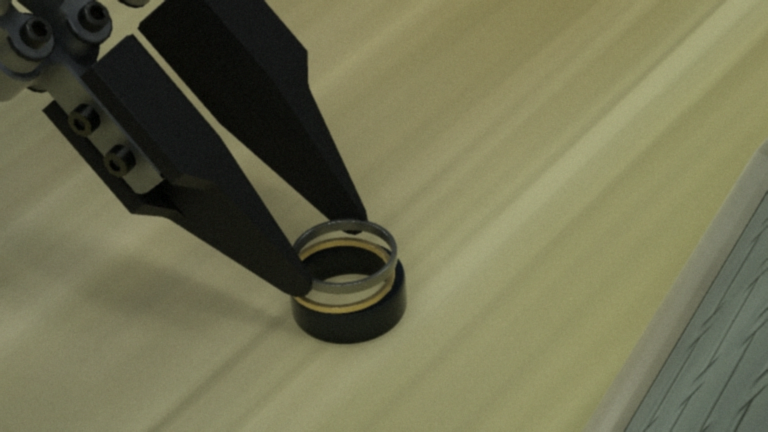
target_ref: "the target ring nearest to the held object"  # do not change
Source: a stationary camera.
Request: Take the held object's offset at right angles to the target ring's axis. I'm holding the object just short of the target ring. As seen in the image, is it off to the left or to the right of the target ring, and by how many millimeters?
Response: To the right, 1 mm
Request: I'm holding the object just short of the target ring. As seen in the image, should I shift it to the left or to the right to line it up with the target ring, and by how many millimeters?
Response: To the left, 1 mm
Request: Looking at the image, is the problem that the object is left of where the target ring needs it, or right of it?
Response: It's right of it.
